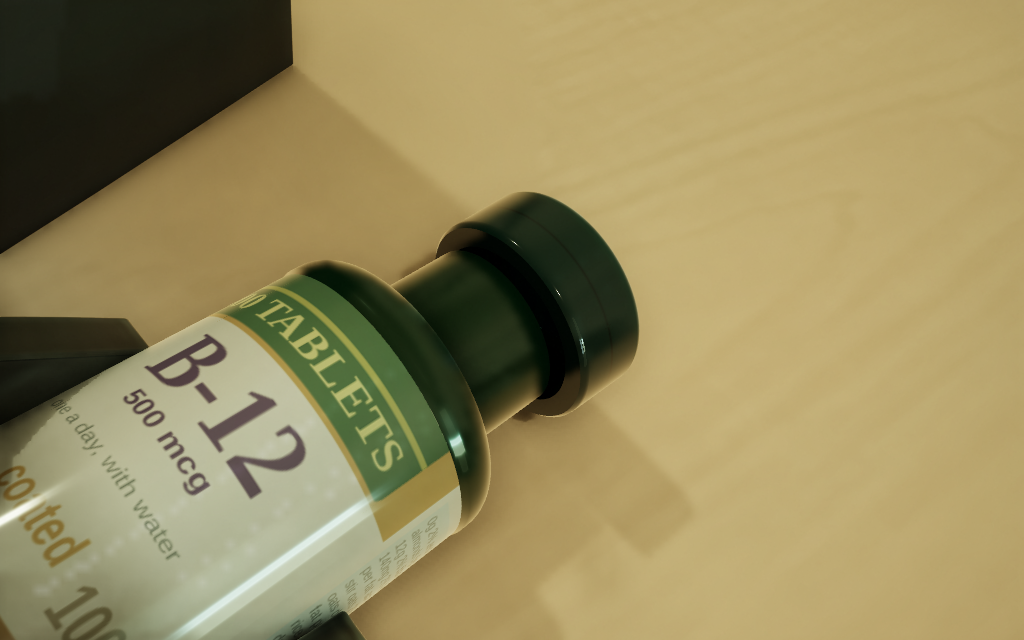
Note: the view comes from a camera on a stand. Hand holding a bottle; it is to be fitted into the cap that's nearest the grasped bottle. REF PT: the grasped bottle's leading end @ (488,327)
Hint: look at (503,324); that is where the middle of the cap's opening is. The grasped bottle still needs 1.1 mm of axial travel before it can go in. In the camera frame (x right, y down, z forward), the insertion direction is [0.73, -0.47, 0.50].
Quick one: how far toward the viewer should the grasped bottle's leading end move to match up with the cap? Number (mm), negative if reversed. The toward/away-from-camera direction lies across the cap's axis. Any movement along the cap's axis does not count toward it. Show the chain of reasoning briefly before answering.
Leading end at (488,327), cap at (503,324)
Gap along the axis ≈ 1.1 mm
Pushed straight in, it lands at (493,324)
Its miss has a component of 7.7 px away from the viewer
Scale that way ≈ 2.7 px/mm
Offset = 7.7 / 2.7 = 2.9 mm
Answer: 2.9
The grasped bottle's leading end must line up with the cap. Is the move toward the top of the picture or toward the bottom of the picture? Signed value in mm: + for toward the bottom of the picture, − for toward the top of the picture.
1.0
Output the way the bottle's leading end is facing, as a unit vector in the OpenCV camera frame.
[0.72, -0.47, 0.51]
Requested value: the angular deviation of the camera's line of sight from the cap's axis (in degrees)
61
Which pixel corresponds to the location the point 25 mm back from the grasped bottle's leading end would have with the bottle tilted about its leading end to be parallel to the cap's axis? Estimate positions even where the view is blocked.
(377,398)
